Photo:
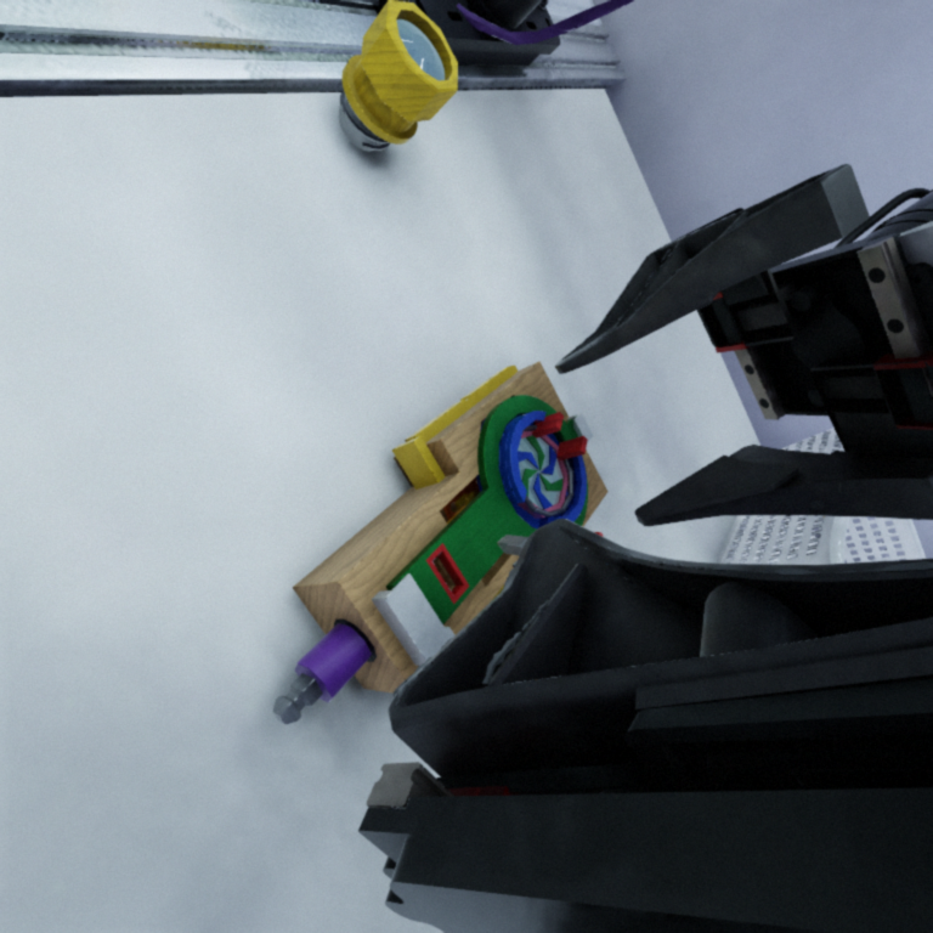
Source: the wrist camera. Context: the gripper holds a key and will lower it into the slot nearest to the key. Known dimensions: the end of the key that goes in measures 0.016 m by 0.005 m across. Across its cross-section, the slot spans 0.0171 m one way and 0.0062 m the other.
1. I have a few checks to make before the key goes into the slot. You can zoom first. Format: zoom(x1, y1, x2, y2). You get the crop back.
zoom(390, 490, 540, 640)
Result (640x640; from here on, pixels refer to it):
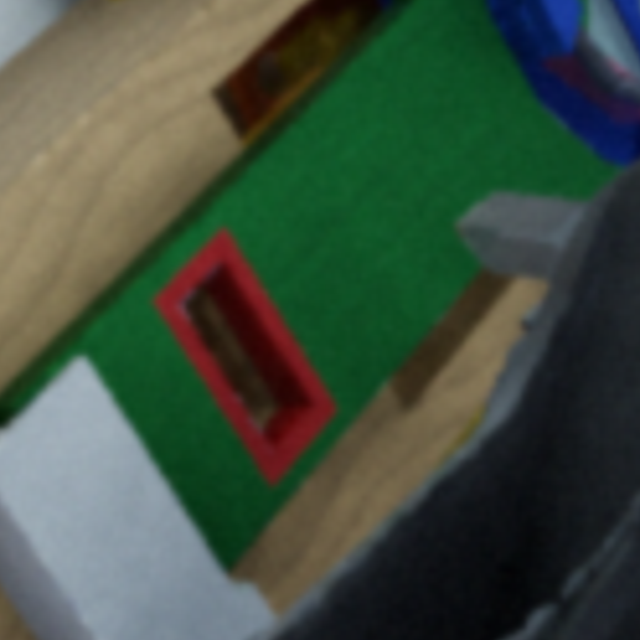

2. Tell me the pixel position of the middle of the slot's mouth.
(247, 356)

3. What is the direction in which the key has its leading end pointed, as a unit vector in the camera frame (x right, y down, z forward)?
[-0.49, 0.05, 0.87]

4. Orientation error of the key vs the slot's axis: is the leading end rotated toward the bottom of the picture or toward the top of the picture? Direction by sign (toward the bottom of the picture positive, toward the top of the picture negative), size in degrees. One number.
-10

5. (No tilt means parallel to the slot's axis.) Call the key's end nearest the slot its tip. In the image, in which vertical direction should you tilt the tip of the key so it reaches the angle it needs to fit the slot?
Down

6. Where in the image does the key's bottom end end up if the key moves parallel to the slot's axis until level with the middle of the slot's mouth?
(226, 314)

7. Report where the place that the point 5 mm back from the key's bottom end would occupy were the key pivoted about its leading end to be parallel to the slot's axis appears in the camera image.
(544, 270)

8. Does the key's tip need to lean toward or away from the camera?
It needs to lean toward the camera.

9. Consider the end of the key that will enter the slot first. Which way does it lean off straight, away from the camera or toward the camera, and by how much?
Away from the camera, 14°

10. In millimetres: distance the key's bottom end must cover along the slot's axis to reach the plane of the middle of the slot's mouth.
37.2 mm

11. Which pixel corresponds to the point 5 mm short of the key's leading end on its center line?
(534, 282)

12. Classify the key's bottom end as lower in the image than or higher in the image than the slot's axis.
higher

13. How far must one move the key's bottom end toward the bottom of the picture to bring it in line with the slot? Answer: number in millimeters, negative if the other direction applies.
4.3

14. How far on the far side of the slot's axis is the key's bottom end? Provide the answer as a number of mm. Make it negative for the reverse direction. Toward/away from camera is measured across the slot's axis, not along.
-2.2

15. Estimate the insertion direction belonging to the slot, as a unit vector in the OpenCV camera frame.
[-0.68, 0.22, 0.71]

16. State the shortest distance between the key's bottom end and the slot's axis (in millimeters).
4.8 mm
